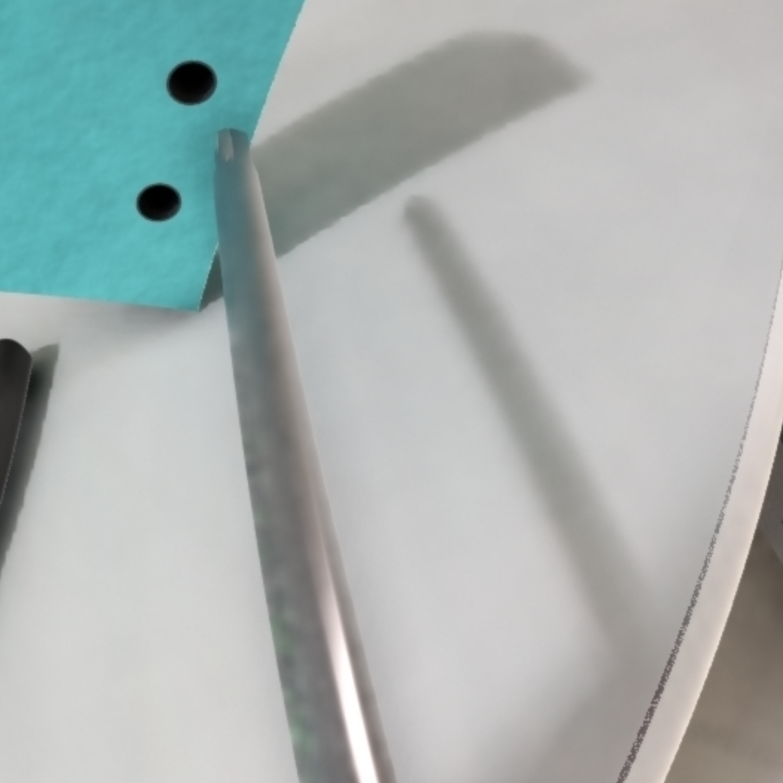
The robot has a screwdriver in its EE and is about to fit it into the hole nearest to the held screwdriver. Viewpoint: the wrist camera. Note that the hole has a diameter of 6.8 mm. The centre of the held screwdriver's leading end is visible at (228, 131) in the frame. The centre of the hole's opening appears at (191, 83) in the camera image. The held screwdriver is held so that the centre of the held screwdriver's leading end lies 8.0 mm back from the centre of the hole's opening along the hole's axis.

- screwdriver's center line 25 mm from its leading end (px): (240, 214)
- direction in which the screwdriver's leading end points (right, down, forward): [-0.22, -0.81, 0.55]
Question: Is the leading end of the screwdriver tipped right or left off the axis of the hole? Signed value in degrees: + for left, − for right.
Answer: 0
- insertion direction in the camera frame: [-0.22, -0.82, 0.53]
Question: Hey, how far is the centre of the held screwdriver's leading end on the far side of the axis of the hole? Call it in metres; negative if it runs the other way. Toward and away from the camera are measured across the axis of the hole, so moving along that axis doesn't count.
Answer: +0.0055
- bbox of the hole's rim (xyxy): [169, 62, 214, 103]
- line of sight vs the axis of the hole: 20°
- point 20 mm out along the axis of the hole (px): (193, 135)
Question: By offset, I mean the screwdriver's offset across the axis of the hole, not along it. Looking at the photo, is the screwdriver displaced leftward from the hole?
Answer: No
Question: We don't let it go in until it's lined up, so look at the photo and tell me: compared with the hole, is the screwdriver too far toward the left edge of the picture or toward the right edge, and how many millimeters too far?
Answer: Toward the right edge, 4.8 mm
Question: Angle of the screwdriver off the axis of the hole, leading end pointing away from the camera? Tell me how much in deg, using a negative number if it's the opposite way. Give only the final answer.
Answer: +1
